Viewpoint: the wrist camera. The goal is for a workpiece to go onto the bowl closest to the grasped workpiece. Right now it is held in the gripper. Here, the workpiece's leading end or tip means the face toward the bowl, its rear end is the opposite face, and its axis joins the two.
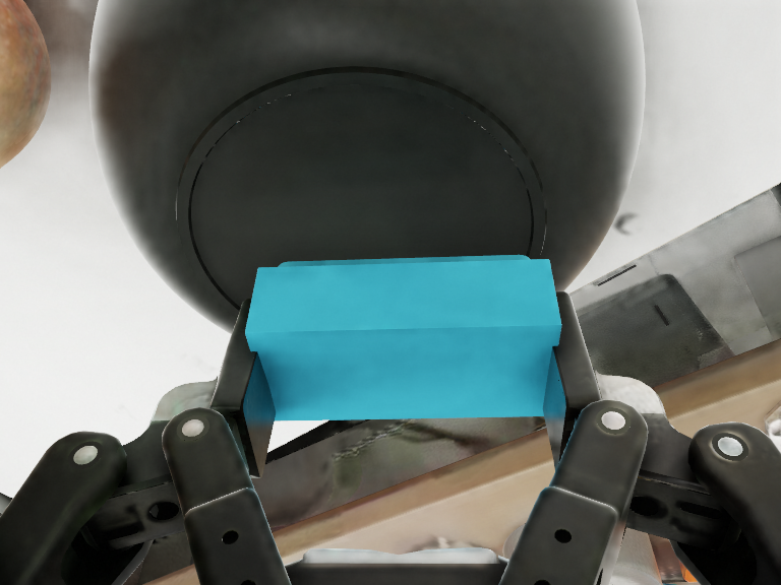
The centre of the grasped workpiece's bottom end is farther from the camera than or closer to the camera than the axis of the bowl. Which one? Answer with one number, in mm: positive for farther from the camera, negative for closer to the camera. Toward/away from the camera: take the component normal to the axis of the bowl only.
-0.6
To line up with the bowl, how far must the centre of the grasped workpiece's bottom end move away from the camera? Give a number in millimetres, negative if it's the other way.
0.6
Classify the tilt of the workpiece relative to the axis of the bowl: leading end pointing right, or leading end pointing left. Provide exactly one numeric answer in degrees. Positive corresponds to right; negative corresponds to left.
0
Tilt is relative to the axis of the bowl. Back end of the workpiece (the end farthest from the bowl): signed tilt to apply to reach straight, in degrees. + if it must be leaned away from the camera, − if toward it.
-2°
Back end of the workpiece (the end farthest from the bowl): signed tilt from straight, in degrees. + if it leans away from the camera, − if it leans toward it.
2°
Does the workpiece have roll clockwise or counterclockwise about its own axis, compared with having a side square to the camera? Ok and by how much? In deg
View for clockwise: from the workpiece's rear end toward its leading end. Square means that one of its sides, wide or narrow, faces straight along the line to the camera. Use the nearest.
Counterclockwise, 3°
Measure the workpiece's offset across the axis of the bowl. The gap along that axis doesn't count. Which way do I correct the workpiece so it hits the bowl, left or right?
left
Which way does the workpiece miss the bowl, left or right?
right
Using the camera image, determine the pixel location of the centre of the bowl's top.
(361, 237)
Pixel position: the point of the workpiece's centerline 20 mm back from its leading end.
(404, 363)
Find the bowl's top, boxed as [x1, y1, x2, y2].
[167, 59, 555, 362]
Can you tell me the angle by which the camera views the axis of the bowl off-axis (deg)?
40°
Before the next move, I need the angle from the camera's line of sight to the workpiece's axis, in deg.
47°
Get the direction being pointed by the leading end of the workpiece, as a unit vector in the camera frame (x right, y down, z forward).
[0.02, -0.72, 0.69]
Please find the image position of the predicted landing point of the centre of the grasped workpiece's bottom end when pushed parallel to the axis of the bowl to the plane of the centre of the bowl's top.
(405, 237)
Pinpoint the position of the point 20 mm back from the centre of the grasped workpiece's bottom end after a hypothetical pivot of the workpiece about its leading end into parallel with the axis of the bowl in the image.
(405, 360)
